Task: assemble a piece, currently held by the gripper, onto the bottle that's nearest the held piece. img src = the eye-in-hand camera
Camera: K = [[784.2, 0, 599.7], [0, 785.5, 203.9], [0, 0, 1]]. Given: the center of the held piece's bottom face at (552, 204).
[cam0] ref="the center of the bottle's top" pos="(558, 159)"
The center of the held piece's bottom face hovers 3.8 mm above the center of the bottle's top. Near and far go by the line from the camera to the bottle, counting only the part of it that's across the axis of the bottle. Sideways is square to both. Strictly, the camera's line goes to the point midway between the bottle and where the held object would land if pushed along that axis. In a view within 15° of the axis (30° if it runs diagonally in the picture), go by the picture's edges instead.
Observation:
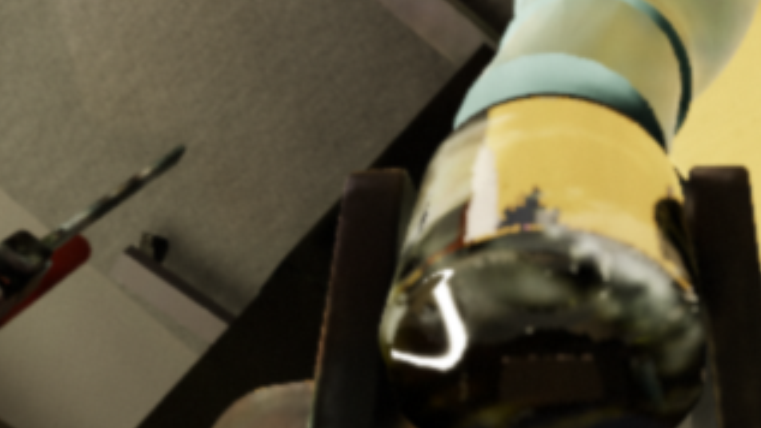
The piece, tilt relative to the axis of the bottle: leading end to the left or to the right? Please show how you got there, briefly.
Leading end at (552, 204)
30 mm back along its center line: (551, 353)
If it were straight, that would be at (495, 334)
The difference has a component of 58.5 px to the right
At about 8.82 px/mm, that's 58.5 / 8.82 = 6.6 mm
Its tail end leans asin(6.6 / 30) = 13° that way, so its leading end points to the left
Answer: left

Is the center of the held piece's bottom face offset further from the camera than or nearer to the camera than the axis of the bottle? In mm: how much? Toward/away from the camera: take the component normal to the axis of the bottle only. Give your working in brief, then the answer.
Leading end at (552, 204), bottle at (558, 159)
Gap along the axis ≈ 3.8 mm
Pushed straight on, it lands at (557, 192)
Its miss has a component of 30.7 px further from the camera
Scale that way ≈ 5.86 px/mm
Offset = 30.7 / 5.86 = 5.2 mm
Answer: further, 5.2 mm
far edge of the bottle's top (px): (521, 242)
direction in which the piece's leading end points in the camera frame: [-0.05, -0.56, 0.83]
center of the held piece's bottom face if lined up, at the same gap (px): (553, 171)
